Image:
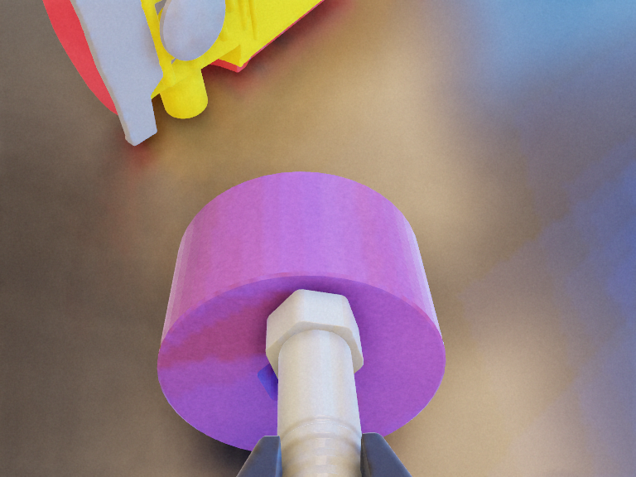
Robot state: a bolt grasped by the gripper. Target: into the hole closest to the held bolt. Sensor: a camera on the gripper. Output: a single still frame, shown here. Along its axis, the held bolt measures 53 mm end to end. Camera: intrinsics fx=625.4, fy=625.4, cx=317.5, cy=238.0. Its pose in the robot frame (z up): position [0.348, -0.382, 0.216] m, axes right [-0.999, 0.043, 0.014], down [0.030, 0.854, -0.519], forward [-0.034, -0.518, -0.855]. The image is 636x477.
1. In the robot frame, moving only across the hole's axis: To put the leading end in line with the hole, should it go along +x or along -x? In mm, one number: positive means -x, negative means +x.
-3

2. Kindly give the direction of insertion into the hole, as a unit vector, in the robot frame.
[0.00, -0.94, -0.33]

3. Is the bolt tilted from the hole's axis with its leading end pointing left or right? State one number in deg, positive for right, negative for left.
0

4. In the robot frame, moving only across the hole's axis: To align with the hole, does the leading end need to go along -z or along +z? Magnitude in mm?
-z, 21 mm

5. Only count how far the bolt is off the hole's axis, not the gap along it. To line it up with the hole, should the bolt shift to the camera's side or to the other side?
the other side

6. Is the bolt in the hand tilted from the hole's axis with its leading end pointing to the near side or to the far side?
Far side

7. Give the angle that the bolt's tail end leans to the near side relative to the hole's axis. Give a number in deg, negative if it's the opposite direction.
9

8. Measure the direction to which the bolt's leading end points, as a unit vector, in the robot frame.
[0.00, -0.88, -0.47]

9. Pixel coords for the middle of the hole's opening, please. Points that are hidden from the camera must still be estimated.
(303, 378)

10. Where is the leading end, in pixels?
(313, 325)

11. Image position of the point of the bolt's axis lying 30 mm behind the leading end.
(319, 429)

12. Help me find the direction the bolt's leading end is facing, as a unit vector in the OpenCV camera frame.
[-0.04, -0.51, 0.86]

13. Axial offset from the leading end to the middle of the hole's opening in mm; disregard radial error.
3 mm

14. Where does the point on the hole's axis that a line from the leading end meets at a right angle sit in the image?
(303, 388)

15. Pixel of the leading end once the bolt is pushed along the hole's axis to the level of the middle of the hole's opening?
(312, 315)

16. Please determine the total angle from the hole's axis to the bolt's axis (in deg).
9°
